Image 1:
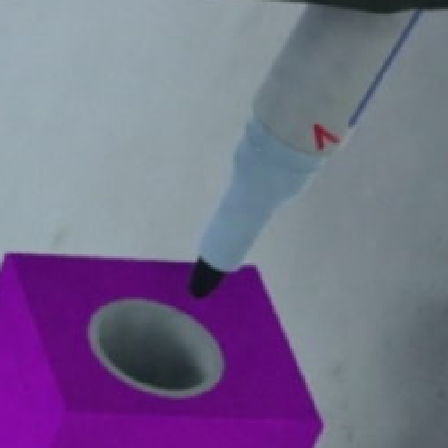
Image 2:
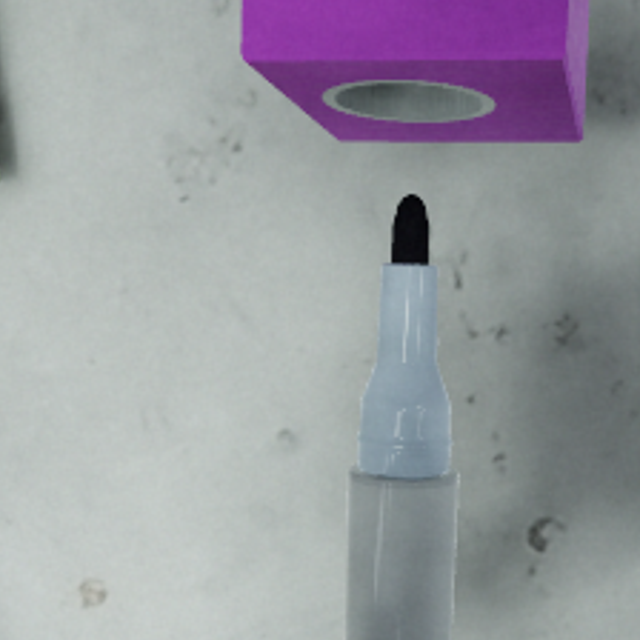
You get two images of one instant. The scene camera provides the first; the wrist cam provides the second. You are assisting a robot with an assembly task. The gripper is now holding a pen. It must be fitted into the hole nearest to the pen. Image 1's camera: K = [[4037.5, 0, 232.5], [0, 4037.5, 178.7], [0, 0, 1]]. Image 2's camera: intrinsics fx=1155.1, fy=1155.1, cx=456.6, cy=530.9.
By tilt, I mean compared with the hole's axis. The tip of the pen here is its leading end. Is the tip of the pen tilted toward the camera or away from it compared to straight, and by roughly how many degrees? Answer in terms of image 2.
Toward the camera, 7°

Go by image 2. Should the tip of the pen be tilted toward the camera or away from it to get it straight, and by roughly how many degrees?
Away from the camera, 7°

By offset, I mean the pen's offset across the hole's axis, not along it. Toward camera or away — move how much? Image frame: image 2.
2.3 mm toward the camera.

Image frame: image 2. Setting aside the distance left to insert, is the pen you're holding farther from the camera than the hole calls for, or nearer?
Farther

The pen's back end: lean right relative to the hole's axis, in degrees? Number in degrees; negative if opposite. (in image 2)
0
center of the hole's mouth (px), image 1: (155, 347)
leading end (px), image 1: (194, 296)
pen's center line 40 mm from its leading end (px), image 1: (328, 70)
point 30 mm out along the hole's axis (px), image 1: (228, 176)
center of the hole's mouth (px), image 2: (409, 102)
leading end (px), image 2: (412, 194)
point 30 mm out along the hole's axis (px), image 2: (401, 383)
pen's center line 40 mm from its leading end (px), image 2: (401, 543)
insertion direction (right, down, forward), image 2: [0.03, -0.99, -0.13]
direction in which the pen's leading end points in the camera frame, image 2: [0.04, -0.97, -0.24]
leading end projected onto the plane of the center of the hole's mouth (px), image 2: (414, 108)
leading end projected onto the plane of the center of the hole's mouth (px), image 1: (172, 347)

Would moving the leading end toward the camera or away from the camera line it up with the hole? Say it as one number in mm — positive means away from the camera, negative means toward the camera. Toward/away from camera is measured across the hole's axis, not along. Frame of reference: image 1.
-1.4
